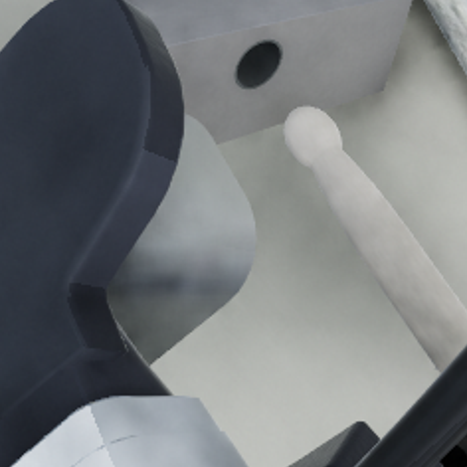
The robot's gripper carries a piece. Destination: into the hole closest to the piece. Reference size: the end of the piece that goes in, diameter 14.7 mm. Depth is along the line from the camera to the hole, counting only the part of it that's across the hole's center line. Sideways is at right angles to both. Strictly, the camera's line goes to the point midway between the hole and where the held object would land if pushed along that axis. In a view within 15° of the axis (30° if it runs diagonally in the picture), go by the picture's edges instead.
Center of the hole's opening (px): [259, 64]
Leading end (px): [295, 111]
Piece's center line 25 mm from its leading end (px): [341, 180]
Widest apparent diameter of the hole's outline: 53 px
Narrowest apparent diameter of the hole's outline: 33 px
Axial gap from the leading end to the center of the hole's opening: 0.0189 m
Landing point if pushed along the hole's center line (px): [257, 75]

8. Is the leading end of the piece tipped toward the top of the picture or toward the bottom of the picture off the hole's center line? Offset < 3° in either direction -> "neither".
Up

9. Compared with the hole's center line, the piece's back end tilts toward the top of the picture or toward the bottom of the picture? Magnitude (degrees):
12° down

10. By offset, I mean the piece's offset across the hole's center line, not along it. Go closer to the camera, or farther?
Closer.
